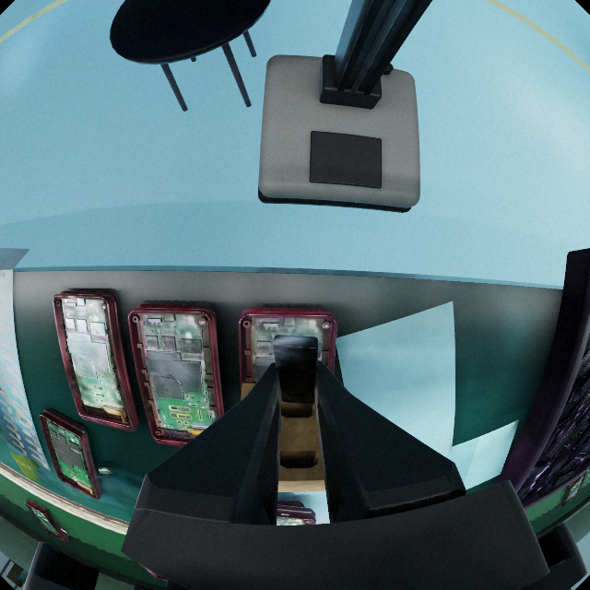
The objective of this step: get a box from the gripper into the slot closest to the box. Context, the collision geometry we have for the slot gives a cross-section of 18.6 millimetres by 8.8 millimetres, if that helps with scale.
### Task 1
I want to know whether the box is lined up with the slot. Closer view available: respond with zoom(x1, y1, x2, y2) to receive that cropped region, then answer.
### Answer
zoom(230, 300, 350, 420)
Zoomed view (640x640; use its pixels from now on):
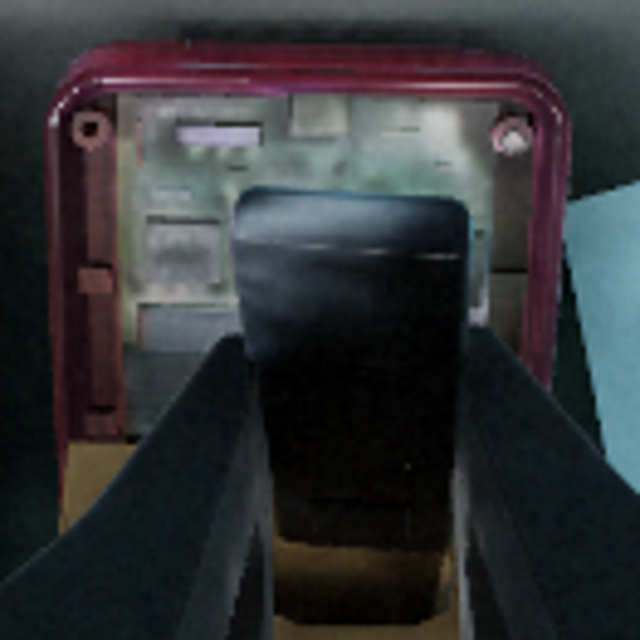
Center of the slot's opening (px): x=357, y=586
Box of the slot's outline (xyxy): [261, 546, 453, 627]
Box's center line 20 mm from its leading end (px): x=359, y=417
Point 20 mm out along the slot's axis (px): x=367, y=489
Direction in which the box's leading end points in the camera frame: [0.03, 0.74, 0.68]
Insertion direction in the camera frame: [-0.04, 0.75, 0.66]
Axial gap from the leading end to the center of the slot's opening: 13 mm
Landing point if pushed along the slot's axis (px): x=358, y=589
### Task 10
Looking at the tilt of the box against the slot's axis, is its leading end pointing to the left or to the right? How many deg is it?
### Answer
4 degrees right
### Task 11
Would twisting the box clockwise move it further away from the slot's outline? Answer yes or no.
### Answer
Yes
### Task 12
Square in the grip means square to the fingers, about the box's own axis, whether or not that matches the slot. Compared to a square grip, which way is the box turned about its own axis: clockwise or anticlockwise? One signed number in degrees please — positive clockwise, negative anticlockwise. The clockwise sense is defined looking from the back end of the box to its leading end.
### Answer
+7
